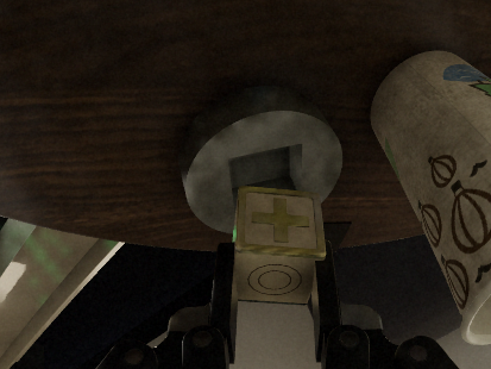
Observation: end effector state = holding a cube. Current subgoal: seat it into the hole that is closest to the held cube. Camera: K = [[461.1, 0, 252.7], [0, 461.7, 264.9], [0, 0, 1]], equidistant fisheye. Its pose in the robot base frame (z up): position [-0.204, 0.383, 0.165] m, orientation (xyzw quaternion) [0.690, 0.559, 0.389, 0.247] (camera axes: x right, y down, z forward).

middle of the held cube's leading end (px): [273, 217]
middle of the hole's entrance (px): [267, 180]
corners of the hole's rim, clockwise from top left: [228, 158], [302, 143], [300, 199], [235, 214]
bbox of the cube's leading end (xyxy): [232, 184, 319, 245]
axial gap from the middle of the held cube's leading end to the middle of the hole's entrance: 31.0 mm
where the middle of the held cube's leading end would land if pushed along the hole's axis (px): [252, 165]
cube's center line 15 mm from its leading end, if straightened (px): [285, 246]
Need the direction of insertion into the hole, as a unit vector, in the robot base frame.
[0.00, 0.00, -1.00]
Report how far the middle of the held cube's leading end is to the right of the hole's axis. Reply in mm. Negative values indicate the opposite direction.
-3.4
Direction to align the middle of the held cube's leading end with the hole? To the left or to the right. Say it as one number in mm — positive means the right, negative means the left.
3.4
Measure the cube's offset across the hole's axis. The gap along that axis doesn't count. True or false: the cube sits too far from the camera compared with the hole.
False
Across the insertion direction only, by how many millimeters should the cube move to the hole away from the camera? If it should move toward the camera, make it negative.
+11.8 mm
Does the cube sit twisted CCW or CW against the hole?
It sits twisted 9° CW.
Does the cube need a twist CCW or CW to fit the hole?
It needs a 9° twist CCW.
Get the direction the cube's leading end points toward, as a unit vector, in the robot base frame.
[0.01, 0.27, -0.96]
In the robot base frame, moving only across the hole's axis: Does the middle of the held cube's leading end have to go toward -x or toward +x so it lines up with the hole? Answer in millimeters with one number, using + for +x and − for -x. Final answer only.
10.7
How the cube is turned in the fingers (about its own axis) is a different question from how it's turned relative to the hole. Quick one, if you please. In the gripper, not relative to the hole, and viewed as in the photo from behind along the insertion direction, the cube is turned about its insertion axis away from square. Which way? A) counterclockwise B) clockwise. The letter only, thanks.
B
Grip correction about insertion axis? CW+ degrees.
-8°
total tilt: 16°
